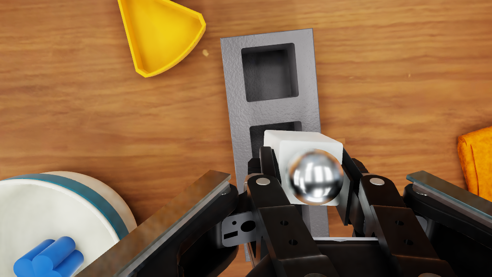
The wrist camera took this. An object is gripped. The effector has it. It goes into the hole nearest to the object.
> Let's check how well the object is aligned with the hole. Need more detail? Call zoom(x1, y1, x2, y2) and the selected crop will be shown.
zoom(230, 60, 370, 200)
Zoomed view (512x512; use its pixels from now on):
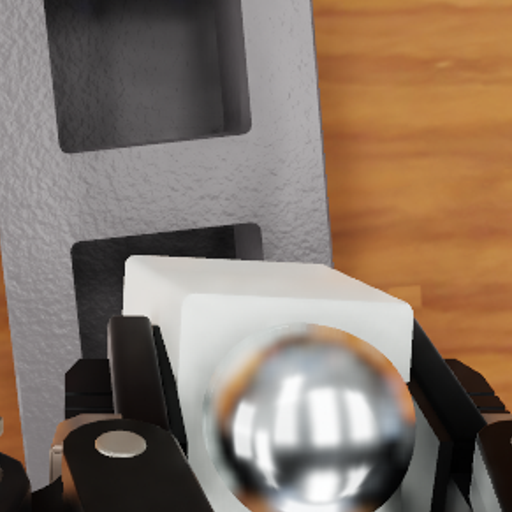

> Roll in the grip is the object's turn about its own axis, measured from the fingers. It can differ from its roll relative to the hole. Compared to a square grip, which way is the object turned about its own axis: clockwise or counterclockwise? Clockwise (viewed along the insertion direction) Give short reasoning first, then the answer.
Across its leading end, its midline runs from [216, 462] to [227, 259]
Square in the fingers, that would run from [220, 462] to [223, 259]
So it's rolled about 3° clockwise
Answer: Clockwise

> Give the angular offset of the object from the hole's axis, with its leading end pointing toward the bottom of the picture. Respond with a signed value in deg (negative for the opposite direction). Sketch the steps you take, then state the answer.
Leading end at [221, 361]
50 mm back along its center line: [275, 401]
If it were straight, that would be at [279, 431]
The difference has a component of 29.9 px toward the top of the picture
At about 7.39 px/mm, that's 29.9 / 7.39 = 4.0 mm
Its tail end leans asin(4.0 / 50) = 5° that way, so its leading end points toward the bottom of the picture
Answer: 5

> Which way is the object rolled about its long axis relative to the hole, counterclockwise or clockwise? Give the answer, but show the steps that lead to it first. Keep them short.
Across its leading end, its midline runs from [216, 462] to [227, 259]
Matched to the hole, that would run from [232, 461] to [211, 259]
So it's rolled about 9° clockwise
Answer: Clockwise

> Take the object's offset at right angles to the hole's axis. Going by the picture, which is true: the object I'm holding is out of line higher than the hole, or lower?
lower

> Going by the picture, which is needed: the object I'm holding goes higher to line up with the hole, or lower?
higher

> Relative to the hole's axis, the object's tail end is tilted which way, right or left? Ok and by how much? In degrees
Left, 1°
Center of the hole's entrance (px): [174, 326]
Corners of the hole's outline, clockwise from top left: [69, 242], [260, 221], [276, 408], [89, 429]
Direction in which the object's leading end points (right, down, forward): [-0.01, -0.05, 1.00]

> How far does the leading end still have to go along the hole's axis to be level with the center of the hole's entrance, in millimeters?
Hard to tell when looking along the axis: about 0 to 24 mm. A side view would settle it.
